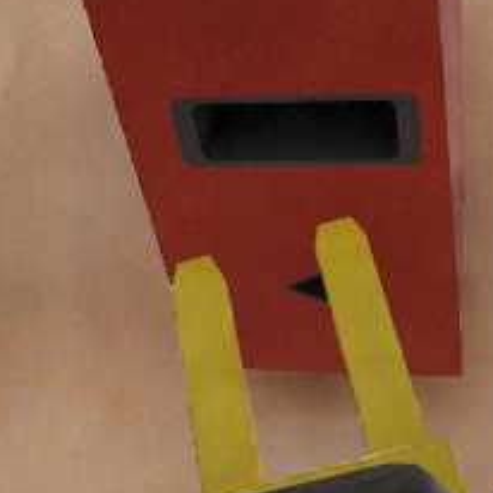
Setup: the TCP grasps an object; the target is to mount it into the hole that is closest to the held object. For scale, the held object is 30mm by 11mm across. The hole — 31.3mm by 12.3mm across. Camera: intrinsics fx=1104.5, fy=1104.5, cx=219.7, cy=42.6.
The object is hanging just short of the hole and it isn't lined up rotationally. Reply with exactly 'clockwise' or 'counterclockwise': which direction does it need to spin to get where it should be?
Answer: clockwise
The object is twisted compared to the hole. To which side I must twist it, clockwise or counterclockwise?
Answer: Clockwise
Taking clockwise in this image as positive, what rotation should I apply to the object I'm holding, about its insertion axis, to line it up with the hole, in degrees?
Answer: +3.2°
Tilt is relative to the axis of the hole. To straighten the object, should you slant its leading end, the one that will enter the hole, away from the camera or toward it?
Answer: away
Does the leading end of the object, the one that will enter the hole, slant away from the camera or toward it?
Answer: toward
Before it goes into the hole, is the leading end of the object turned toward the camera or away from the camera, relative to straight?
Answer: toward
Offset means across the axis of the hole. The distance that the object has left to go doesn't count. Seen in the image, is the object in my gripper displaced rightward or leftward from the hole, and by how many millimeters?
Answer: Leftward, 2 mm
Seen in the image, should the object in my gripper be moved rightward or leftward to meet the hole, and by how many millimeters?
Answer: Rightward, 2 mm
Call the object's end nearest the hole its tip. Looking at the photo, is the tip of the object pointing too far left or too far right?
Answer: It's pointing too far left.
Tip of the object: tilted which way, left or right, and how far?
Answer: 18.7° to the left
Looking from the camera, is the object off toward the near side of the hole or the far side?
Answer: Near side
